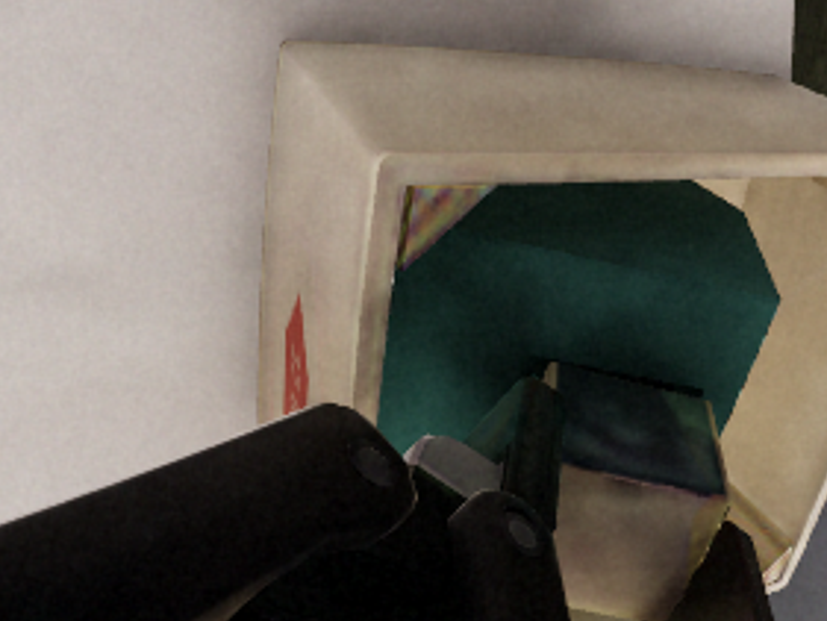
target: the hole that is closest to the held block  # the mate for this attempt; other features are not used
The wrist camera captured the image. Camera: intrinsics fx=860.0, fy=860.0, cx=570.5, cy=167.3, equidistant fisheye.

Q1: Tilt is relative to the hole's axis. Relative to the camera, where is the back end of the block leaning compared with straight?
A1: Toward the camera
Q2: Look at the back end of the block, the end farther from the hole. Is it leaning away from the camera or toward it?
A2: Toward it
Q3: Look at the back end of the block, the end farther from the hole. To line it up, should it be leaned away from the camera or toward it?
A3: Away
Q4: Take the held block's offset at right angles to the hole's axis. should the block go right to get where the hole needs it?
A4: no
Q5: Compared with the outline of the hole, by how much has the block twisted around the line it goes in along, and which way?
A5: Clockwise, 2°.
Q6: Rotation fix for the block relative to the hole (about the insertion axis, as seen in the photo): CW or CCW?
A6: CCW
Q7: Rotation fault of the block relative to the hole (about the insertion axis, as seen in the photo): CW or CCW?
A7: CW
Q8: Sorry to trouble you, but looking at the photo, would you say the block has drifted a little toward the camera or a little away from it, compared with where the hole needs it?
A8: toward
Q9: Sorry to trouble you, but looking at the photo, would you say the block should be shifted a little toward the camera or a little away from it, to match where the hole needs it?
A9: away
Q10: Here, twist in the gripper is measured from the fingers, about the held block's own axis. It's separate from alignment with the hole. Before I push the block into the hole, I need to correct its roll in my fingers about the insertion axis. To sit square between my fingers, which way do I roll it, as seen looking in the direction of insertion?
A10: Clockwise
